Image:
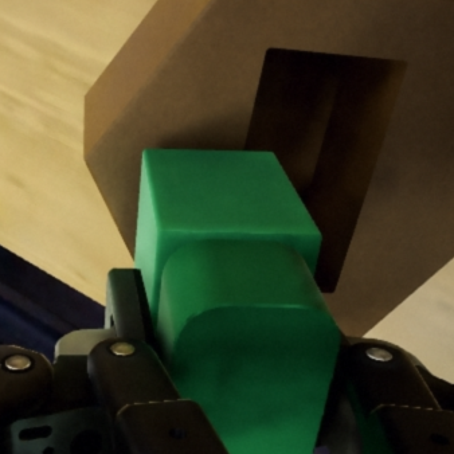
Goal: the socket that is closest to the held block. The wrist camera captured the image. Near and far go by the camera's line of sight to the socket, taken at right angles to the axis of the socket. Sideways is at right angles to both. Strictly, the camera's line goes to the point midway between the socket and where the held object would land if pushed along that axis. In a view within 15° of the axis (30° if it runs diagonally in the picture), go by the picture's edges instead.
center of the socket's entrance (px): (303, 181)
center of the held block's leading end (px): (195, 261)
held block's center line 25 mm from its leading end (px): (210, 322)
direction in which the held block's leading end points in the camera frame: [0.02, -0.45, 0.89]
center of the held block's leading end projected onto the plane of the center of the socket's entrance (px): (193, 255)
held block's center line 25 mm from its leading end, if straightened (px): (210, 321)
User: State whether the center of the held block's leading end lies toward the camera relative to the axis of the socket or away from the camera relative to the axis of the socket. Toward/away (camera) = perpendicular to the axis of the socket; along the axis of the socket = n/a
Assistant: away
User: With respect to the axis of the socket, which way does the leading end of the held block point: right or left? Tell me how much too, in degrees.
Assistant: 0.0°
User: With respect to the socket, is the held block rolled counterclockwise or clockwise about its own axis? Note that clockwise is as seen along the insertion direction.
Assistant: counterclockwise
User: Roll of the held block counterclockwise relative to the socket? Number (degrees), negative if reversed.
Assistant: +4.2
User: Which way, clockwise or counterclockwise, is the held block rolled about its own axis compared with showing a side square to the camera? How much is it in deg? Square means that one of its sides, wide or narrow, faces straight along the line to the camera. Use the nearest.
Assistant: 17.8° clockwise
